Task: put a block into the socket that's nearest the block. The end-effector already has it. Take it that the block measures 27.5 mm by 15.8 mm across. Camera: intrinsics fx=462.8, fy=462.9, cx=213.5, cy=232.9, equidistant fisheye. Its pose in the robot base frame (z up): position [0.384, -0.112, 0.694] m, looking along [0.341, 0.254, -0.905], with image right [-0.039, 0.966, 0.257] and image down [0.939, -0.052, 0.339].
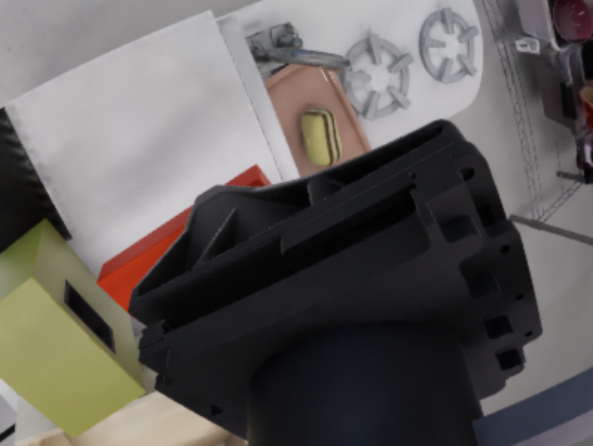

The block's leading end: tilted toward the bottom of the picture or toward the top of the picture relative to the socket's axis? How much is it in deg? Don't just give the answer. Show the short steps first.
Leading end at (118, 291)
10 mm back along its center line: (133, 282)
If it were straight, that would be at (134, 280)
The difference has a component of 1.2 px toward the bottom of the picture
At about 2.07 px/mm, that's 1.2 / 2.07 = 0.6 mm
Its rear end leans asin(0.6 / 10) = 3° that way, so its leading end points toward the top of the picture
=> up, 3°

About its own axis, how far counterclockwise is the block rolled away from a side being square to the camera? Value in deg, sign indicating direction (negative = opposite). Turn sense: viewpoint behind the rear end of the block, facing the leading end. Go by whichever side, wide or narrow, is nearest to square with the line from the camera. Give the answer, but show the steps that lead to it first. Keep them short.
Across its leading end, its midline runs from (99, 273) to (136, 309)
Square to the camera, that would run from (103, 268) to (133, 315)
So it's rolled about 26° counterclockwise
=> 26

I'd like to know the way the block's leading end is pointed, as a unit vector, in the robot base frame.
[0.61, -0.73, -0.32]

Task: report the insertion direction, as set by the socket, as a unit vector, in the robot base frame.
[0.57, -0.82, 0.00]

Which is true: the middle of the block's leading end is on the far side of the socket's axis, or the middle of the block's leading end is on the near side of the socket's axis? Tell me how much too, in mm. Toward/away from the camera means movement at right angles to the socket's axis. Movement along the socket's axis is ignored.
Can't tell exactly from this view: probably between 7.0 mm to the near side and 4.0 mm to the far side. I'd look again from closer, or from another side.

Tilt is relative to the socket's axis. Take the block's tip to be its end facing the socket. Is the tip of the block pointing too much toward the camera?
No

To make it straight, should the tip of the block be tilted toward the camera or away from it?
The tip should be tilted 19° toward the camera.

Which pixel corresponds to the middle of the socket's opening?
(90, 316)

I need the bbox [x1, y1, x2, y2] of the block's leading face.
[95, 263, 138, 320]

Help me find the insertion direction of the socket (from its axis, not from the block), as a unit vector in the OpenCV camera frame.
[-0.81, 0.58, -0.01]

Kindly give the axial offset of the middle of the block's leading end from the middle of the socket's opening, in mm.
19.3 mm

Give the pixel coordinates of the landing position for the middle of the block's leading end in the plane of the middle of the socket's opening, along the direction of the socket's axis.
(88, 313)
